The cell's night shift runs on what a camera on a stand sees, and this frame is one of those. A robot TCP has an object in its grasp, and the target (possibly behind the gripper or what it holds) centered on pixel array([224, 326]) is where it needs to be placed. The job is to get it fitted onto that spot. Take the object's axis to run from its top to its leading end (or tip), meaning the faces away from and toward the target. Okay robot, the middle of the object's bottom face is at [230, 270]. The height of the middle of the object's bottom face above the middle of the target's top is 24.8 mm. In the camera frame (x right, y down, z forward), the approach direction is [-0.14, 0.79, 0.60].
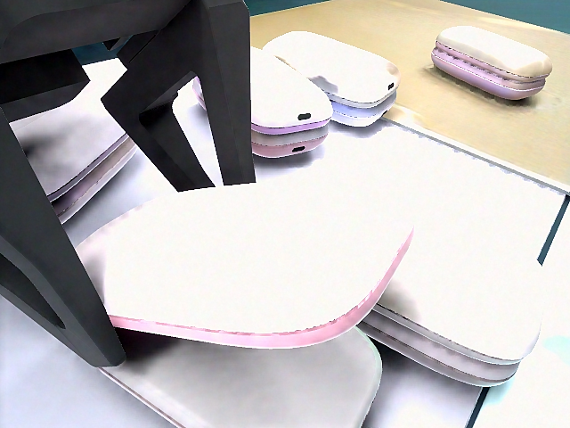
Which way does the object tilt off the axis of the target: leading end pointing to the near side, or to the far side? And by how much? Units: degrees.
18 degrees to the near side

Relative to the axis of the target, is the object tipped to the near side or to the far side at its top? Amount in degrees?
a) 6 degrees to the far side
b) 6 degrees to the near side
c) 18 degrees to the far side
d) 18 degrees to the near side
c

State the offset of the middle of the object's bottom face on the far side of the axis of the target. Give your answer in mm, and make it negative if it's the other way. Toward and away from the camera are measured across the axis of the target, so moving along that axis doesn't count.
-1.0

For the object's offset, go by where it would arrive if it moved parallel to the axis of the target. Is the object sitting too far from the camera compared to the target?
No

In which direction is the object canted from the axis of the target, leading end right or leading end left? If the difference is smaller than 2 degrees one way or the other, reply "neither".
right

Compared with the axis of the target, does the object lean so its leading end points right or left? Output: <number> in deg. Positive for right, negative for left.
24
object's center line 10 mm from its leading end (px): [217, 238]
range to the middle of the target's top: 14.4 cm
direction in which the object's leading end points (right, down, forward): [0.29, 0.89, 0.34]
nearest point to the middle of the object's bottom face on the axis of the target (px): [230, 268]
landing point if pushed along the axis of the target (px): [225, 329]
